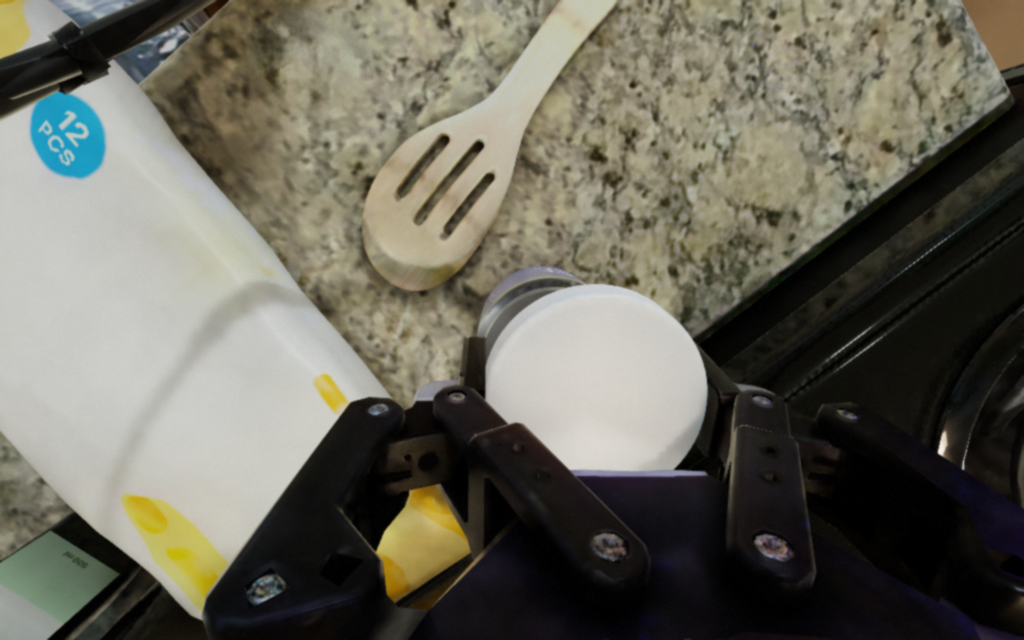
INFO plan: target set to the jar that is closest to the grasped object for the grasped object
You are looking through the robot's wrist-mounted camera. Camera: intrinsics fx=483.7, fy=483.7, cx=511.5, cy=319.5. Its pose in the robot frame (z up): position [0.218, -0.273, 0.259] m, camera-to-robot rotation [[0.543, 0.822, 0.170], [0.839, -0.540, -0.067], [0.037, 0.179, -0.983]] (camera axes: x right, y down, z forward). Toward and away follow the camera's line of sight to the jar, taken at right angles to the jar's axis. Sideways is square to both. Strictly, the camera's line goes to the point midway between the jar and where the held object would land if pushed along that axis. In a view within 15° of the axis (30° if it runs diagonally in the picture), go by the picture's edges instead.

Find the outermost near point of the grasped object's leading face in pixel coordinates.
(540, 297)
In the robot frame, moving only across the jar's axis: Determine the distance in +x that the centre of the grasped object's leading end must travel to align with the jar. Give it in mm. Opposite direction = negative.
0
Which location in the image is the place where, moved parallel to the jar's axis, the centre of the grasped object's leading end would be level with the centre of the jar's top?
(570, 359)
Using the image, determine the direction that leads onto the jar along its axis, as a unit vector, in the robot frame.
[0.00, 0.00, -1.00]
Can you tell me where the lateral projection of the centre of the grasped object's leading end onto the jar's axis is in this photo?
(572, 399)
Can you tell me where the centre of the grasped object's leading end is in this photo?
(589, 390)
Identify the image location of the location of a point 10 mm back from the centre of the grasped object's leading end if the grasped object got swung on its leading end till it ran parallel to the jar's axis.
(596, 401)
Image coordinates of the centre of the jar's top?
(556, 366)
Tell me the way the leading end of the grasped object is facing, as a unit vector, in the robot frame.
[-0.08, 0.03, -1.00]
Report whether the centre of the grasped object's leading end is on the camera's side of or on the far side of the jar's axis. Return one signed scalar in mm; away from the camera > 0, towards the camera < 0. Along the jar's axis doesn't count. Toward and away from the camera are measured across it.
0
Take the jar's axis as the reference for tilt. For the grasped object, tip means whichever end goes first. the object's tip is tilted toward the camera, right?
yes
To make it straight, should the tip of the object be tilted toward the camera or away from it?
The tip should be tilted 5.0° away from the camera.
